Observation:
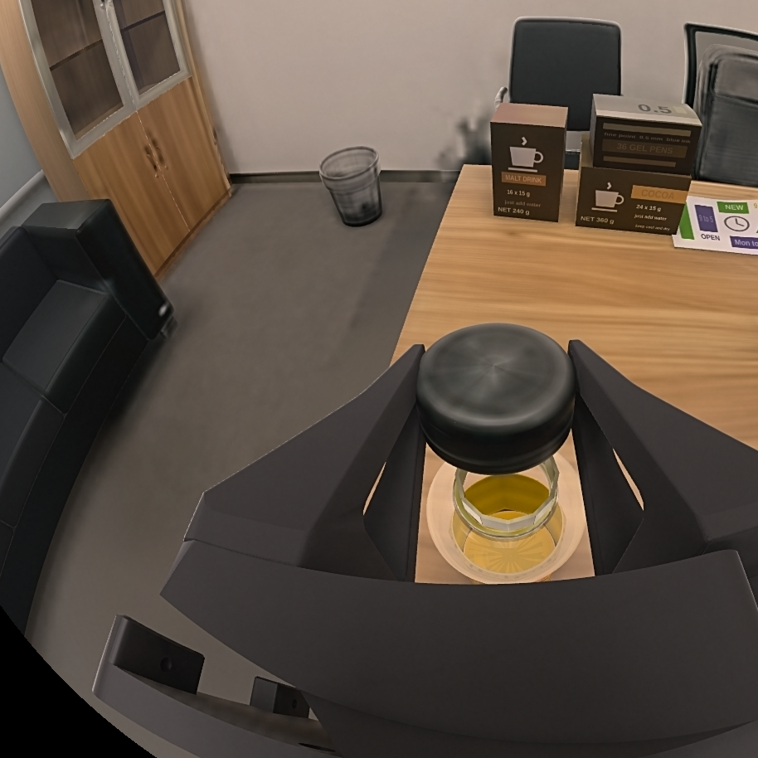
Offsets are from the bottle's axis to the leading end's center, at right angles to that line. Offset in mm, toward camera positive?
-5.4 mm
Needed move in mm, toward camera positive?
5.4 mm
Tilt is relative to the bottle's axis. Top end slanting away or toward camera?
away
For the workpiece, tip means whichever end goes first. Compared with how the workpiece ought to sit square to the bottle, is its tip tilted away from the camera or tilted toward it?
Toward it
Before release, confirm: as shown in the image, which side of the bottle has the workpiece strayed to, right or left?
Left
